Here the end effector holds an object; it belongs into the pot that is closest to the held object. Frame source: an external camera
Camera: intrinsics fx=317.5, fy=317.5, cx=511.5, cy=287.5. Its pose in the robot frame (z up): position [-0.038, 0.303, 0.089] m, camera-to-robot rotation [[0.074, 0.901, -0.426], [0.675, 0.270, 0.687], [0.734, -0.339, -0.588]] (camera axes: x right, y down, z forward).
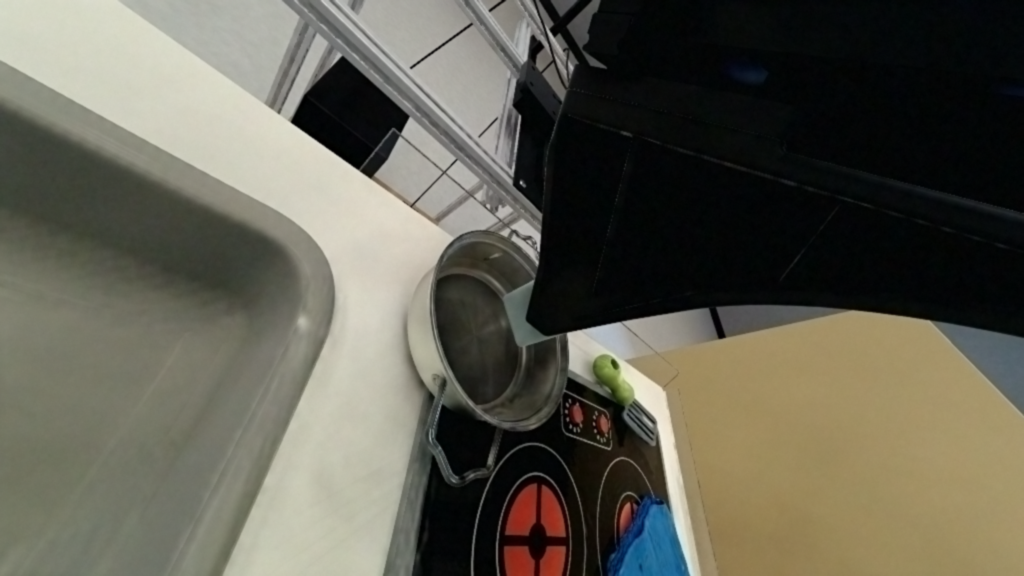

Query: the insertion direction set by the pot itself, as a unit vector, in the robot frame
[0.00, 0.00, -1.00]
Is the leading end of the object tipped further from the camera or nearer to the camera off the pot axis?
Further
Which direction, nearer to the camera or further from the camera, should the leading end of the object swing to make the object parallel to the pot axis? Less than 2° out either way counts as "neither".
Nearer
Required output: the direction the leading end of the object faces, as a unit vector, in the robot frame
[-0.02, 0.12, -0.99]
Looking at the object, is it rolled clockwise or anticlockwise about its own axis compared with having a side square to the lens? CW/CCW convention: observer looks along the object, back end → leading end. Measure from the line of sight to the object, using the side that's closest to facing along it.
Clockwise
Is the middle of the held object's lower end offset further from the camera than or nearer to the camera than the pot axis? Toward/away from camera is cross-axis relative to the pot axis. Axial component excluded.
Nearer
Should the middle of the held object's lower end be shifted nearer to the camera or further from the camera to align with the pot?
Further
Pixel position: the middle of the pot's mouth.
[513, 321]
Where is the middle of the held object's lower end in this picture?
[525, 318]
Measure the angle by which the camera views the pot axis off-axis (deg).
52
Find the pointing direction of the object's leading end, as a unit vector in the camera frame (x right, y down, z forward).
[-0.65, 0.35, 0.67]
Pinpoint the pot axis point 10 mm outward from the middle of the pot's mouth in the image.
[528, 316]
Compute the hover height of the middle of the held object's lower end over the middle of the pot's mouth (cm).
1.3
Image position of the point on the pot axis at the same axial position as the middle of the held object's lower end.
[532, 314]
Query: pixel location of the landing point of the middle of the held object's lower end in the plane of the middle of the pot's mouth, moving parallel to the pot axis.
[506, 325]
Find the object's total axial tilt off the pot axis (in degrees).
7
